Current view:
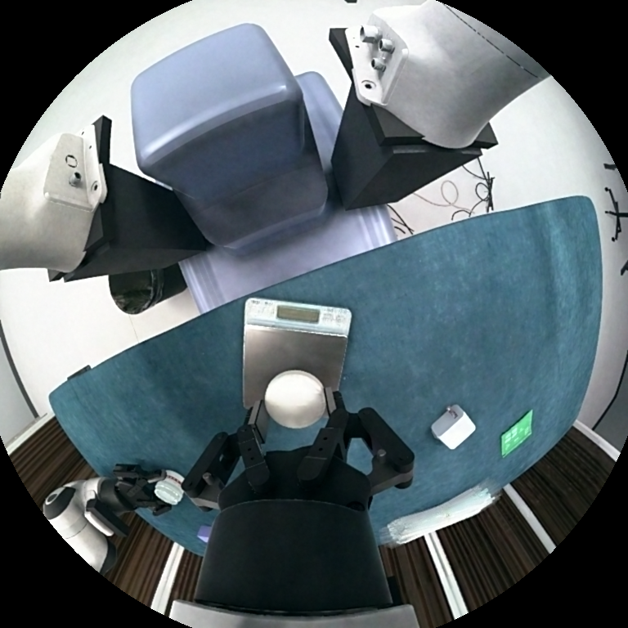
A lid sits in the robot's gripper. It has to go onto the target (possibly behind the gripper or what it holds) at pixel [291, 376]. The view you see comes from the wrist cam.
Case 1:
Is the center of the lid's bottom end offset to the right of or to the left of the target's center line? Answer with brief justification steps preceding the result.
Leading end at x=295, y=398, target at x=291, y=376
Gap along the axis ≈ 29.0 mm
Pushed straight on, it lands at x=296, y=382
Its miss has a component of 5.9 px to the right
Scale that way ≈ 0.97 px/mm
Offset = 5.9 / 0.97 = 6.1 mm
Answer: Right
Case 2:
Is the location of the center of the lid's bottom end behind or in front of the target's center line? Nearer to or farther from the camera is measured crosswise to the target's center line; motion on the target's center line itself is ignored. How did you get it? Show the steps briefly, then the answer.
Leading end at x=295, y=398, target at x=291, y=376
Gap along the axis ≈ 29.0 mm
Pushed straight on, it lands at x=296, y=382
Its miss has a component of 5.5 px away from the viewer
Scale that way ≈ 0.84 px/mm
Offset = 5.5 / 0.84 = 6.5 mm
Answer: Behind
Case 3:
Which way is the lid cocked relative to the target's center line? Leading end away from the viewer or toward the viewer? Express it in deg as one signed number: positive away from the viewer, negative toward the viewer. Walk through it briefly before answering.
Leading end at x=295, y=398
10 mm back along its center line: x=295, y=402
If it were straight, that would be at x=295, y=404
The difference has a component of 1.4 px toward the viewer
At about 0.9 px/mm, that's 1.4 / 0.9 = 1.6 mm
Its back end leans asin(1.6 / 10) = 9° that way, so its leading end points away from the viewer
Answer: +9
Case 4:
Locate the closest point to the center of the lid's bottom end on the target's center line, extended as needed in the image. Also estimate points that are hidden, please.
x=289, y=391
